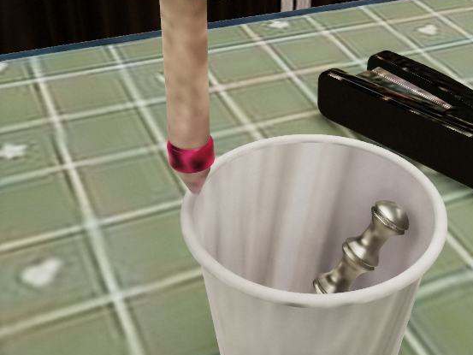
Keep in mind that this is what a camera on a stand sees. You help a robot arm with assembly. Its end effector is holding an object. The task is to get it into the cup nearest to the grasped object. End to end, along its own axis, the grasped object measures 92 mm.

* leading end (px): [196, 196]
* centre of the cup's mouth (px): [315, 203]
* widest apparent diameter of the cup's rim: 247 px
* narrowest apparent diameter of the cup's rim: 154 px
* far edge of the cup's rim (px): [306, 137]
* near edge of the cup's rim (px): [326, 292]
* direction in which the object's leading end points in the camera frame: [-0.06, 0.83, 0.56]
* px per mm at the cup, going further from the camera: 2.3
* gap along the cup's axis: 0.8 mm
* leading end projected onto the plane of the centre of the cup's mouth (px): [196, 198]

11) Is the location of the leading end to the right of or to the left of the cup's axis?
left

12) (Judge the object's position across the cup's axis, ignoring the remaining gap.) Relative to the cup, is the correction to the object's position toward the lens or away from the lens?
Toward the lens

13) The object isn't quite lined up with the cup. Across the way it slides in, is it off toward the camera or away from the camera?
away
